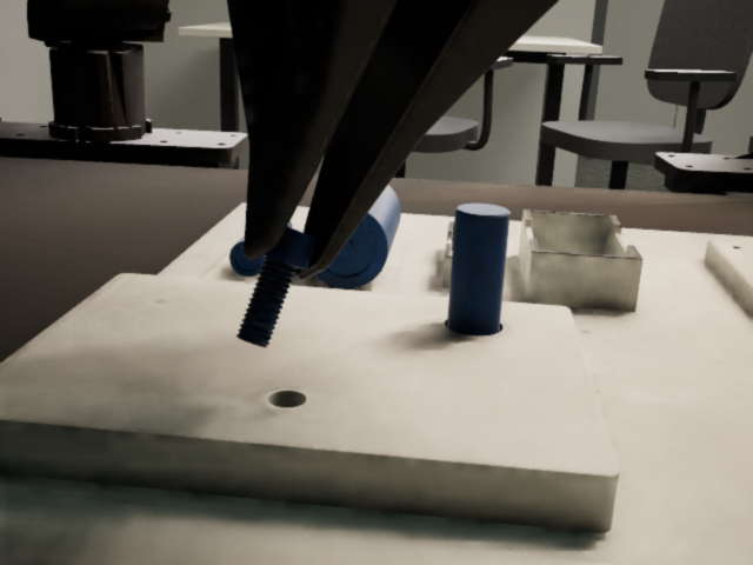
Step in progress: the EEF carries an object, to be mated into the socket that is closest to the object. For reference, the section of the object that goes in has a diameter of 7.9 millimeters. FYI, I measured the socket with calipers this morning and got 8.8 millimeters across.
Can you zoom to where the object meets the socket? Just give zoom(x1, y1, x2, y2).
zoom(120, 210, 340, 430)
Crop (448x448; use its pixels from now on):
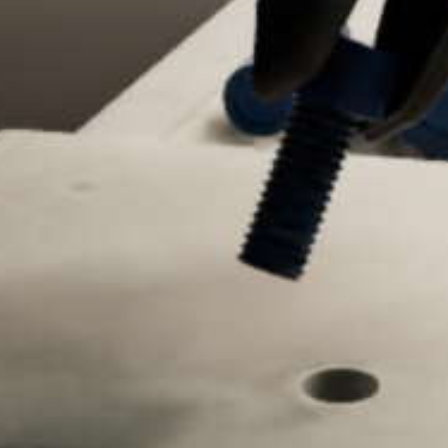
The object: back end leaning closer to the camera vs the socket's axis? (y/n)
No
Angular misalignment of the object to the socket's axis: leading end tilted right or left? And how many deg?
19.8° left
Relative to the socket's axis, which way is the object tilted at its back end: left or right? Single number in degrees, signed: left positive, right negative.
-19.8
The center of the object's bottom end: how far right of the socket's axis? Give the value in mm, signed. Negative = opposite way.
-8
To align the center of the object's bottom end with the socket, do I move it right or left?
Right
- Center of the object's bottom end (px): [268, 269]
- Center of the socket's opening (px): [340, 384]
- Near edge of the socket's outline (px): [341, 402]
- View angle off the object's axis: 83.7°
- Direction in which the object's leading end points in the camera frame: [-0.34, 0.94, 0.00]
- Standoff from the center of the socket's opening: 14 mm
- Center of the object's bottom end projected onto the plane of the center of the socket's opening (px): [269, 384]
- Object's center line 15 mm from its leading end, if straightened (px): [268, 144]
